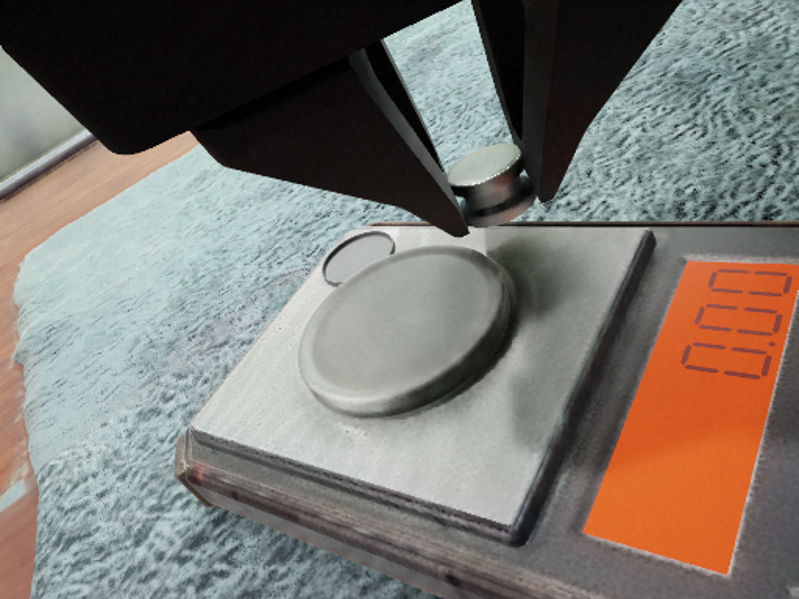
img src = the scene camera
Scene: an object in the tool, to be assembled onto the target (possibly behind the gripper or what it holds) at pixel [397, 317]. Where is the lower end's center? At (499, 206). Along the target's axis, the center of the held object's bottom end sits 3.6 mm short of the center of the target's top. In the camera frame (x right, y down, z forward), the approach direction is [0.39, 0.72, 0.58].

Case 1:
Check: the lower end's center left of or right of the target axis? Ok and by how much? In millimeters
29.4 mm right
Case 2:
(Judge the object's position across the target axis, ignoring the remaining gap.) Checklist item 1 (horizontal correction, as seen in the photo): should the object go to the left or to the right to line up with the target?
Left
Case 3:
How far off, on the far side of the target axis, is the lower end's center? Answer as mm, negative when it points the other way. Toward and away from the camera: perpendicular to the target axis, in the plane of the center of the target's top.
+16.3
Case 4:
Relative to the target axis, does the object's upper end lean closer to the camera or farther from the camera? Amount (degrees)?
5° farther
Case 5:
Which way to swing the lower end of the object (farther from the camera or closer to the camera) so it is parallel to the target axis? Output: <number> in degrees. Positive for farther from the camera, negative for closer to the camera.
+5
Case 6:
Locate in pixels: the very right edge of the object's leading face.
(535, 189)
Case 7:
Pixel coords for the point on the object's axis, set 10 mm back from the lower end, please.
(483, 166)
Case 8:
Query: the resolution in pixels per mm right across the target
4.8
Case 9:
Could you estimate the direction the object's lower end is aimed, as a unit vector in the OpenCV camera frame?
[0.40, 0.76, 0.51]
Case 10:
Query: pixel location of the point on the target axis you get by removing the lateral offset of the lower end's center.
(390, 305)
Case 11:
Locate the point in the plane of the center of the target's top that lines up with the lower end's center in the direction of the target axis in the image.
(504, 219)
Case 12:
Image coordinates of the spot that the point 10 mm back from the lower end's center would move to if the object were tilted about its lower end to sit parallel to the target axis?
(484, 168)
